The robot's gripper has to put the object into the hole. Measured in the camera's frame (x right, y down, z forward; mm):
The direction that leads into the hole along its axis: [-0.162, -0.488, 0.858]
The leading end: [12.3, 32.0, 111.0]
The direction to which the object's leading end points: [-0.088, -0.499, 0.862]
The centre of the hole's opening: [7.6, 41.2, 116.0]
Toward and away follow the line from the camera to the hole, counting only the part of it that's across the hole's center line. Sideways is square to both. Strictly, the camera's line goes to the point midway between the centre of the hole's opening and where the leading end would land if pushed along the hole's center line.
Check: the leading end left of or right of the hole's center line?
right

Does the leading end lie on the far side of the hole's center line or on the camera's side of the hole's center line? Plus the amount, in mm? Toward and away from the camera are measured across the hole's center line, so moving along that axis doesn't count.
camera's side, 8.9 mm

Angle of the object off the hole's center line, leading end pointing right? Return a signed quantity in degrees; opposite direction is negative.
4
